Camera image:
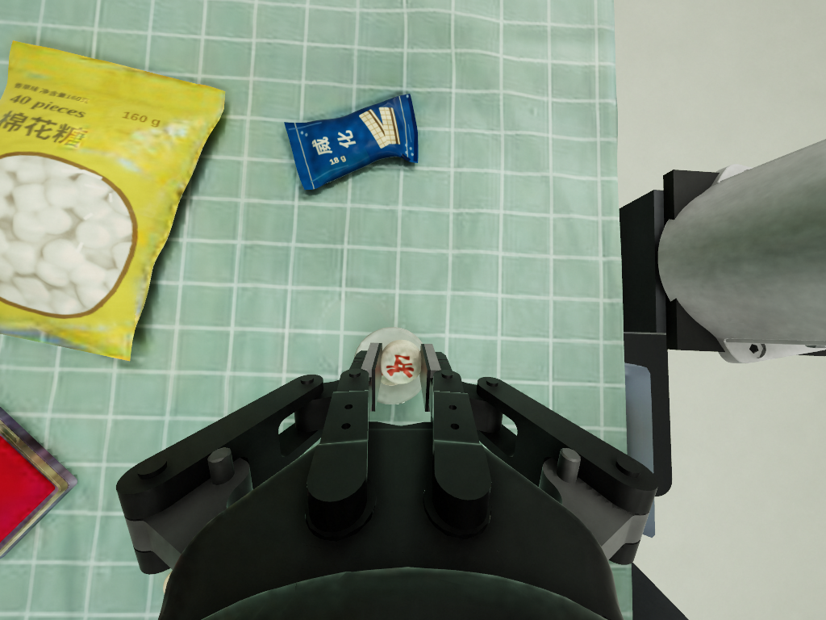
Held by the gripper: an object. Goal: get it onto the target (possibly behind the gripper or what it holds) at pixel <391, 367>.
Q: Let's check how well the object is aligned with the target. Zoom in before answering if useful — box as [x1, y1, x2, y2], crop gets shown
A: [340, 300, 450, 410]
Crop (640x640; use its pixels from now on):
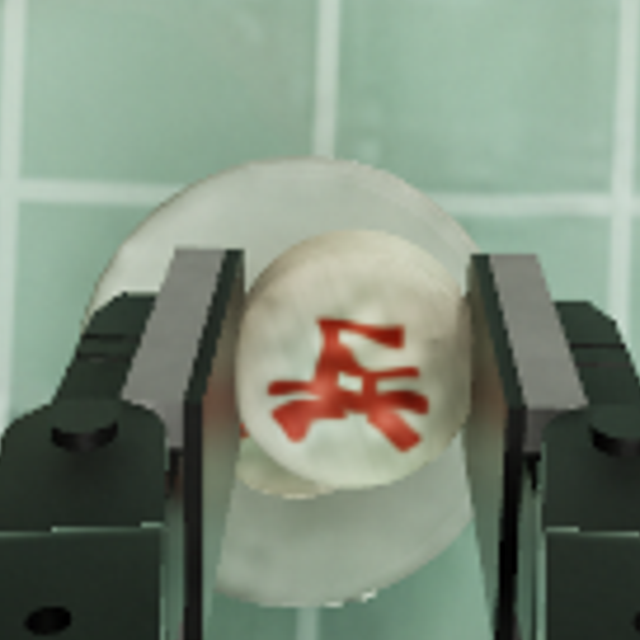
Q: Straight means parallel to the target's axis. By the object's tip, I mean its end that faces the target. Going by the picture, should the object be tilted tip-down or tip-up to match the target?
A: tip-down
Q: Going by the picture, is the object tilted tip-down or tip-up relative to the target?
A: tip-up
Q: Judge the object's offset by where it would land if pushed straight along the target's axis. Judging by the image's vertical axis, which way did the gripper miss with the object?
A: Up
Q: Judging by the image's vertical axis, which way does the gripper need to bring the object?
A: Down
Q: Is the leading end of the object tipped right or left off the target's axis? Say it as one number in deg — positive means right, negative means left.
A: -0.2
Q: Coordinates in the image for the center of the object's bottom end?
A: x=354, y=338
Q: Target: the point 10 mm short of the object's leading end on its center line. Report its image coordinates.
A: x=354, y=377
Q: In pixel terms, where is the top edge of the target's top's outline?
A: x=298, y=284
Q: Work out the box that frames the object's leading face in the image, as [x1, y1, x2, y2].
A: [236, 225, 472, 447]
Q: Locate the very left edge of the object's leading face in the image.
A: x=236, y=338
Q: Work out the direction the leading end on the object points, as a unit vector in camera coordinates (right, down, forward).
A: [-0.04, -0.20, 0.98]
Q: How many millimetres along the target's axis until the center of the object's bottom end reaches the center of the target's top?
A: Can't tell exactly when looking along the axis: probably 7 to 26 mm. A side view would help.
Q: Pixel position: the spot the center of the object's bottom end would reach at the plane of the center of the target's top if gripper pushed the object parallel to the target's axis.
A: x=356, y=319
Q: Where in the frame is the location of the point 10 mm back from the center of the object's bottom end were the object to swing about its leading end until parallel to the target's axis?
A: x=353, y=350
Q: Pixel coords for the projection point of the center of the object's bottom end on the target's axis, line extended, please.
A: x=290, y=418
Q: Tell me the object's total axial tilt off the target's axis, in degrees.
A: 15.5°
